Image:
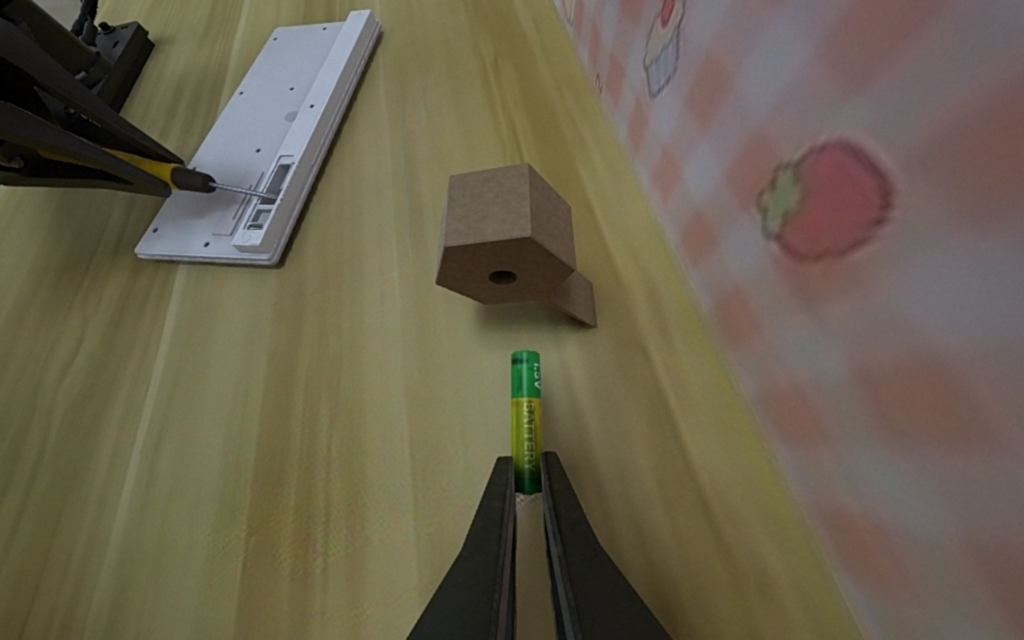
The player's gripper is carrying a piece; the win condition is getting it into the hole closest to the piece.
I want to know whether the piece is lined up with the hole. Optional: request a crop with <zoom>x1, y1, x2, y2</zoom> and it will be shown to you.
<zoom>340, 200, 640, 500</zoom>
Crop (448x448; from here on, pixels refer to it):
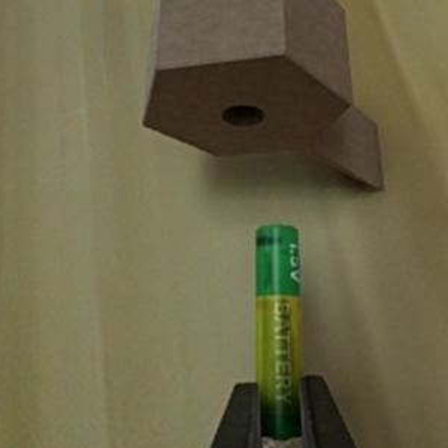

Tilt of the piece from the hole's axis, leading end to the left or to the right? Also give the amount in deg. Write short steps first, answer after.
Leading end at [276, 229]
30 mm back along its center line: [279, 364]
If it were straight, that would be at [280, 364]
The difference has a component of 0.7 px to the left
At about 4.61 px/mm, that's 0.7 / 4.61 = 0.2 mm
Its tail end leans asin(0.2 / 30) = 0° that way
Answer: 0 deg

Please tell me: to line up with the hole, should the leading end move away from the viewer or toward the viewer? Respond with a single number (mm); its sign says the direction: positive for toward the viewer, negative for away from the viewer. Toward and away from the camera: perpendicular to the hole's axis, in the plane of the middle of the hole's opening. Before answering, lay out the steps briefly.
Leading end at [276, 229], hole at [243, 116]
Gap along the axis ≈ 29.8 mm
Pushed straight in, it lands at [274, 118]
Its miss has a component of 3.1 px away from the viewer
Scale that way ≈ 1.84 px/mm
Offset = 3.1 / 1.84 = 1.7 mm
Answer: 1.7

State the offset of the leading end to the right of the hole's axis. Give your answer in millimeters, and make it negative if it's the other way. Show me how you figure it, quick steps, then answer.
Leading end at [276, 229], hole at [243, 116]
Gap along the axis ≈ 29.8 mm
Pushed straight in, it lands at [274, 118]
Its miss has a component of 30.7 px to the right
Scale that way ≈ 3.82 px/mm
Offset = 30.7 / 3.82 = 8.0 mm
Answer: 8.0

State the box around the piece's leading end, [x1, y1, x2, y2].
[255, 223, 298, 233]

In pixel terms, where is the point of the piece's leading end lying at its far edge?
[276, 233]

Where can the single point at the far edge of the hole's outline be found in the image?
[244, 126]

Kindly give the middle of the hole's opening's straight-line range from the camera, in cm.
11.8 cm

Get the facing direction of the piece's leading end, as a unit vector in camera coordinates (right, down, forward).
[0.00, -0.94, 0.34]
